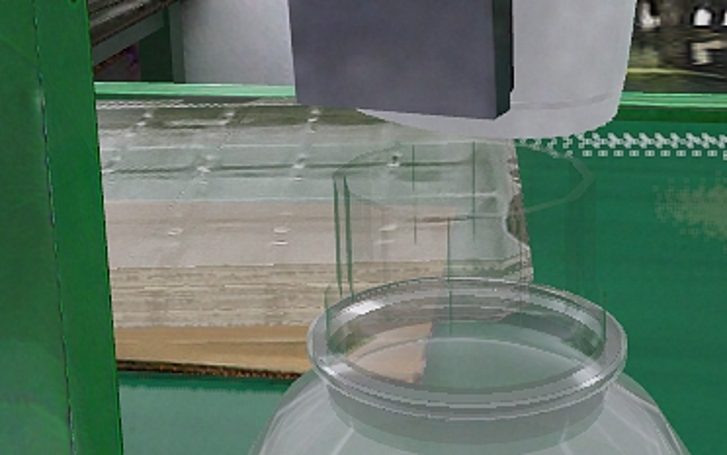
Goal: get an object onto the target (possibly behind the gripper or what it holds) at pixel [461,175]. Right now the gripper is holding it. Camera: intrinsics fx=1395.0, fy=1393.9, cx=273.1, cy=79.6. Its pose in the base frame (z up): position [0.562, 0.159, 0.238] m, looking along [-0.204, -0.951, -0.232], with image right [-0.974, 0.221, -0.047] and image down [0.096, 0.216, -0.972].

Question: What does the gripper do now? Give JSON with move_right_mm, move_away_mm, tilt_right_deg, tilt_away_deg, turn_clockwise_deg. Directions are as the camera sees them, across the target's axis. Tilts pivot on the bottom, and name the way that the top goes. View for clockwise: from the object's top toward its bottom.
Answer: {"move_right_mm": -0.3, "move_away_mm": -0.5, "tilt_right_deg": -8, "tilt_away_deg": 3, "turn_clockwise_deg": 0}
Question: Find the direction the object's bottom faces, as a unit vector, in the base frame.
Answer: [0.11, -0.09, -0.99]
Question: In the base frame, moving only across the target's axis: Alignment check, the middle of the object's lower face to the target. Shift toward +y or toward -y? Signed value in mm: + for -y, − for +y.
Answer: 0
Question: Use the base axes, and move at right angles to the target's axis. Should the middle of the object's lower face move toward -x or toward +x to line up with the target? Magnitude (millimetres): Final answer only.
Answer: 0 mm
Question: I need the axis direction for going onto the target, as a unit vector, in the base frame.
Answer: [0.00, 0.00, -1.00]
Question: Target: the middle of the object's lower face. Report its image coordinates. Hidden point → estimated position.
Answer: (462, 87)
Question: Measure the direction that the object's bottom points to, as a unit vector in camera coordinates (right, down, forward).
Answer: [-0.08, 0.95, 0.29]
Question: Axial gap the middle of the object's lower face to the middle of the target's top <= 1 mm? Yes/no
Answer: No
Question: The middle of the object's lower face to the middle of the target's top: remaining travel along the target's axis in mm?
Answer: 11 mm
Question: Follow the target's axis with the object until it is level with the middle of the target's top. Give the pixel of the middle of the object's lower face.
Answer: (464, 174)
